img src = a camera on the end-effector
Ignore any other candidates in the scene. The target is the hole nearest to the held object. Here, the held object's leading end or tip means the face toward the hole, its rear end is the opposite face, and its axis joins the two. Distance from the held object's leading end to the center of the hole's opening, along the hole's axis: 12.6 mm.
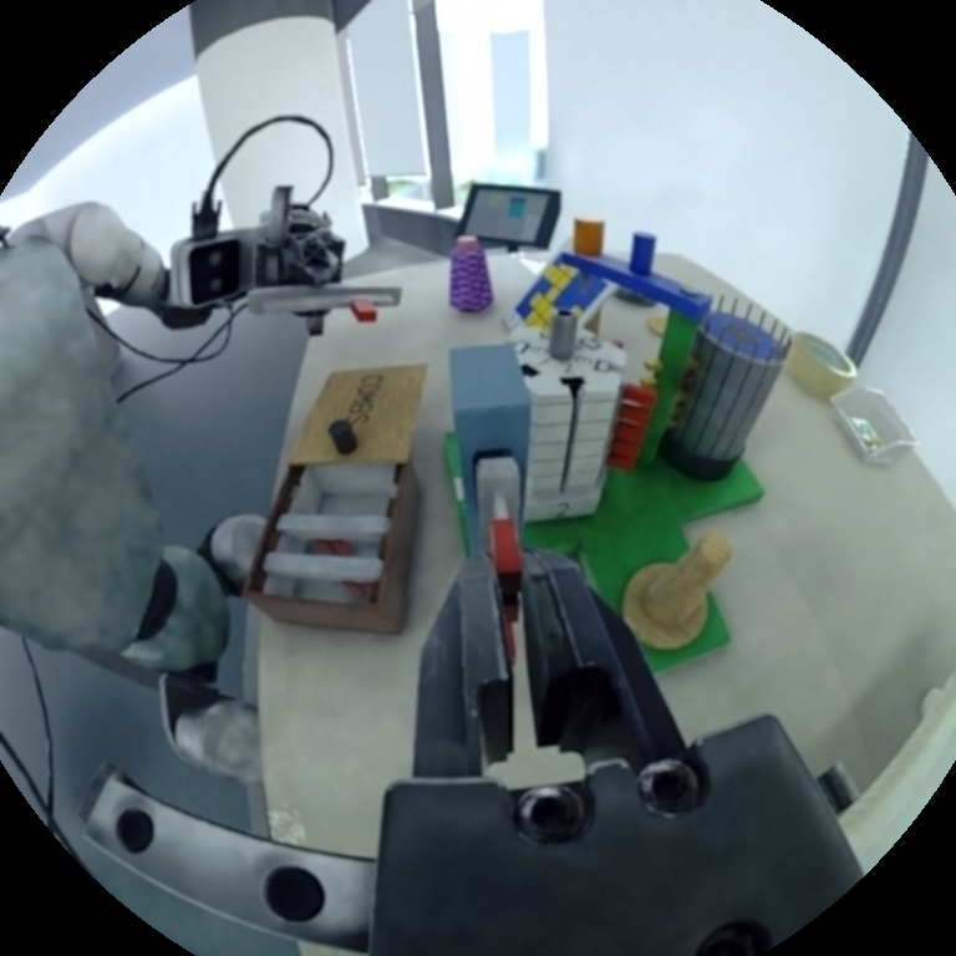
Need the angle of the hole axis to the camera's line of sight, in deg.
57.2 degrees
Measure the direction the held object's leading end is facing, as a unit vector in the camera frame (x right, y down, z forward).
[-0.05, -0.58, 0.81]
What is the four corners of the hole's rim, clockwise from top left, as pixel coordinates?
(471, 451), (513, 447), (509, 571), (482, 574)
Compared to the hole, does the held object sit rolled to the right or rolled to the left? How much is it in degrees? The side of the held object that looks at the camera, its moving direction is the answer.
right, 1.5 degrees
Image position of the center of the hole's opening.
(494, 525)
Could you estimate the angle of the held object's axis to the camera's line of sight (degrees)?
47.2 degrees
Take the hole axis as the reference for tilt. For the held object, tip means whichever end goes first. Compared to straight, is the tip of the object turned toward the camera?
No
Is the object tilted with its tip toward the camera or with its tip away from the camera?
It's tilted 14.1° with its tip away from the camera.
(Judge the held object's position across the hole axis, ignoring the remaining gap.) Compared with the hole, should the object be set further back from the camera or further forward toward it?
Further back
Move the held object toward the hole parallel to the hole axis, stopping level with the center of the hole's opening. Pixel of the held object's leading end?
(493, 523)
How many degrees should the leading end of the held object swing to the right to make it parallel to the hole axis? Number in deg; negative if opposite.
-0.5
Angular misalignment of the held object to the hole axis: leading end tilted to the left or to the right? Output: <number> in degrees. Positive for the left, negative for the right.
-0.5
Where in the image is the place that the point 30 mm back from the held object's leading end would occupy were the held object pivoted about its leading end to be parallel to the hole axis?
(507, 632)
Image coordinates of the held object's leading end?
(497, 552)
